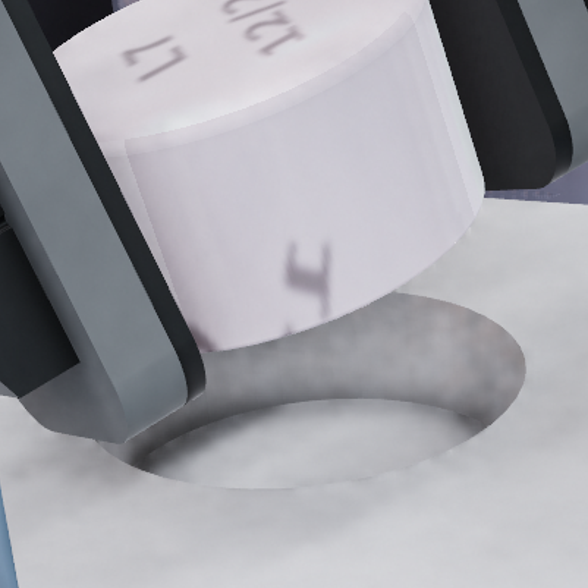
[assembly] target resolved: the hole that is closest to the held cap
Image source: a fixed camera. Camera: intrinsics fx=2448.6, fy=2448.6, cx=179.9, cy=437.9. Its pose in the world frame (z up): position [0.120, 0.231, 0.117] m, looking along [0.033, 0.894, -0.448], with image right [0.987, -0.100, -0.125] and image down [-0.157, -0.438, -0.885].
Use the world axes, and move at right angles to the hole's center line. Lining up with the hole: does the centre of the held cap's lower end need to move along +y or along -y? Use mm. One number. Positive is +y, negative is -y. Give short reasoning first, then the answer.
Move right ≈ 0.6 mm, along [1.00, -0.09, 0.00]
Move farther from the camera ≈ 4.1 mm, along [0.09, 1.00, 0.00]
y: 0.6 × -0.09 + 4.1 × 1.0 = 4.0 mm
Answer: 4.0
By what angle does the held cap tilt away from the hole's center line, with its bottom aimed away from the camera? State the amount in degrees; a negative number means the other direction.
1
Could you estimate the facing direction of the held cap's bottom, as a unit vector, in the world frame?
[0.20, 0.01, -0.98]
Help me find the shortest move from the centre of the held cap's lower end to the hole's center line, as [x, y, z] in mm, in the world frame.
[1.0, 4.0, 0.0]
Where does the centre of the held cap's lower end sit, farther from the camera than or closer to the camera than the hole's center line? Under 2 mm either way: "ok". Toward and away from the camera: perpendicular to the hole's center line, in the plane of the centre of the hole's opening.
Closer
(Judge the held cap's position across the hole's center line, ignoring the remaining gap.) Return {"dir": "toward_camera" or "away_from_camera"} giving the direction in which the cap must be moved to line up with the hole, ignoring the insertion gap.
{"dir": "away_from_camera"}
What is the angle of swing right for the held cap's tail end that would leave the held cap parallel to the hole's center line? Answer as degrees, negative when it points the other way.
11
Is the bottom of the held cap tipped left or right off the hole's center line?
Right
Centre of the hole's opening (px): (302, 381)
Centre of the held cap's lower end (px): (278, 244)
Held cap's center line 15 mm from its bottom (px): (217, 65)
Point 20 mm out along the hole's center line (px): (275, 145)
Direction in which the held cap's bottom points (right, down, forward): [0.32, 0.83, 0.45]
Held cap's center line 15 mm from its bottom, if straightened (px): (256, 54)
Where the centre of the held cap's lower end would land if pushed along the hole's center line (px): (297, 405)
